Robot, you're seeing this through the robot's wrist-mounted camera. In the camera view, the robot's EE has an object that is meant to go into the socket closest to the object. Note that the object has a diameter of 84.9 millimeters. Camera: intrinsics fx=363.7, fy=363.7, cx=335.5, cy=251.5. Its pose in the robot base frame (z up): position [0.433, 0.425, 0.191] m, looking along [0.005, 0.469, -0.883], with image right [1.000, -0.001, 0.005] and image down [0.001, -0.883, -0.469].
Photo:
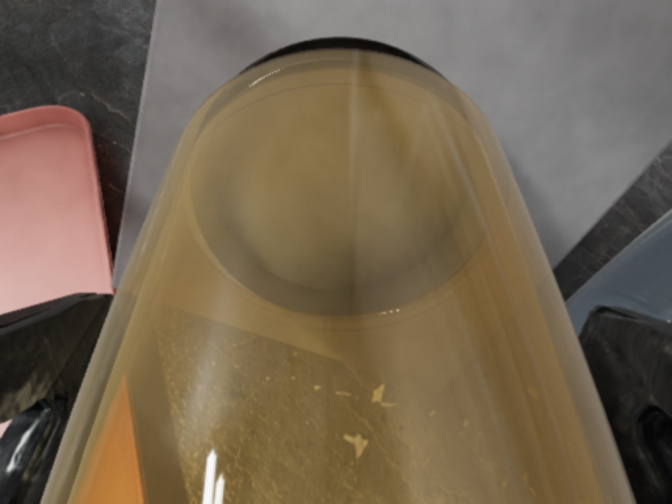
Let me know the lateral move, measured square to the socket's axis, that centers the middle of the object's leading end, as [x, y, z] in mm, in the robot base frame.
[0.2, -0.2, -0.3]
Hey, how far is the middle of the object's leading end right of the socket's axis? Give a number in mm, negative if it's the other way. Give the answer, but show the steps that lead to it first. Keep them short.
Leading end at (338, 223), socket at (339, 207)
Gap along the axis ≈ 11.2 mm
Pushed straight in, it lands at (338, 206)
Its miss has a component of 0.8 px left
Scale that way ≈ 3.42 px/mm
Offset = 0.8 / 3.42 = 0.2 mm
=> -0.2
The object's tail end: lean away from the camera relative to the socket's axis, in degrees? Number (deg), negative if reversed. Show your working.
Leading end at (338, 223)
50 mm back along its center line: (338, 414)
If it were straight, that would be at (337, 375)
The difference has a component of 45.0 px away from the camera
At about 4.08 px/mm, that's 45.0 / 4.08 = 11.0 mm
Its tail end leans asin(11.0 / 50) = 13° that way, so its leading end points toward the camera
=> +13
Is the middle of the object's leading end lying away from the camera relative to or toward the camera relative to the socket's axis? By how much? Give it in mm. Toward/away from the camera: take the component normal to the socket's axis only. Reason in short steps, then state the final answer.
Leading end at (338, 223), socket at (339, 207)
Gap along the axis ≈ 11.2 mm
Pushed straight in, it lands at (338, 206)
Its miss has a component of 1.2 px toward the camera
Scale that way ≈ 3.14 px/mm
Offset = 1.2 / 3.14 = 0.4 mm
=> Toward, 0.4 mm
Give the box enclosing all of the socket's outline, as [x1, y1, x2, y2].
[189, 37, 488, 318]
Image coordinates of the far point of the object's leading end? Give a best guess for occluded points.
(337, 317)
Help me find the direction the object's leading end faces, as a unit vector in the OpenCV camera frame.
[0.00, -0.70, 0.72]
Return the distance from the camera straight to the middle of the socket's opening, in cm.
10.7 cm
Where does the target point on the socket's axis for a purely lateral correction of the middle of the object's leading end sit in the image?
(338, 224)
